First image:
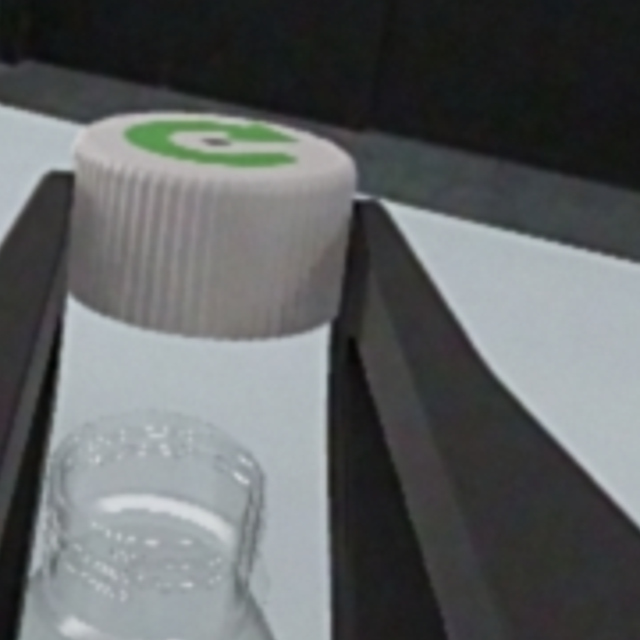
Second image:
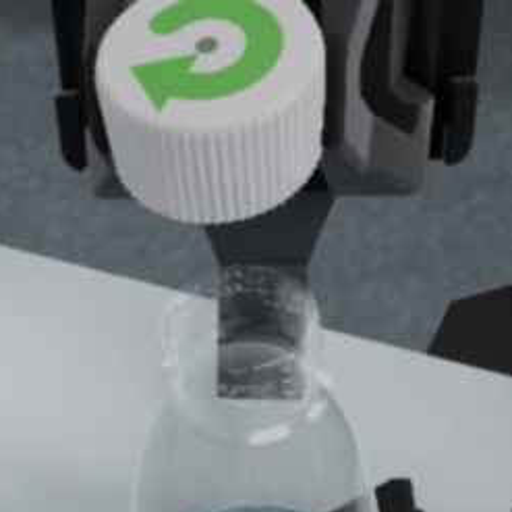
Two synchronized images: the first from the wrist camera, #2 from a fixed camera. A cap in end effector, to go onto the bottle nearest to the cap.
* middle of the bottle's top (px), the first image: (157, 473)
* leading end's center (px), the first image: (200, 288)
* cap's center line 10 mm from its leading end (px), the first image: (210, 203)
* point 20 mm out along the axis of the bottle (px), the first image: (172, 343)
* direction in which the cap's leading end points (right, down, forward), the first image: [-0.09, 0.95, 0.31]
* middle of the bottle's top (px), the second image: (239, 315)
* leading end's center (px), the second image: (217, 142)
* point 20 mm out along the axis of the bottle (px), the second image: (233, 220)
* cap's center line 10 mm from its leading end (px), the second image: (211, 88)
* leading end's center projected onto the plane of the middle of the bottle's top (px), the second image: (229, 297)
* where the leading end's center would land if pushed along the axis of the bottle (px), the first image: (174, 498)

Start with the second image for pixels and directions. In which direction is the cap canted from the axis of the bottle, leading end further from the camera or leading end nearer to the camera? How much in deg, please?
further, 12°

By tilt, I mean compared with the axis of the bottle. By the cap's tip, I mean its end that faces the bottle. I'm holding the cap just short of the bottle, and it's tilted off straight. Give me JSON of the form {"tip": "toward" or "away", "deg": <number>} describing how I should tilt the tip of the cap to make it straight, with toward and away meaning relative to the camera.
{"tip": "toward", "deg": 12}

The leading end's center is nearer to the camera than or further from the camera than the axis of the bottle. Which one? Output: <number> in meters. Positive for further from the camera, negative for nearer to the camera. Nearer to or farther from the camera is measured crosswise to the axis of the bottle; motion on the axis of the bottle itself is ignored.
0.005

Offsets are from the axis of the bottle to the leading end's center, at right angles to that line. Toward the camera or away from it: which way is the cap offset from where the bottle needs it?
Away

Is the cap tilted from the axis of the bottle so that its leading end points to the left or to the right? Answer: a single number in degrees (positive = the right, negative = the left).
2

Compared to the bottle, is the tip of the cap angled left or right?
Right.

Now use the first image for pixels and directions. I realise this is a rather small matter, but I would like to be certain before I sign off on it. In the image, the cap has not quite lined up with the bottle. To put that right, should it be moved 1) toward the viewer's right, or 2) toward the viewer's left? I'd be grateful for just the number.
2

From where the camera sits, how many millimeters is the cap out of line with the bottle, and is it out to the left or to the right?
2 mm, to the right
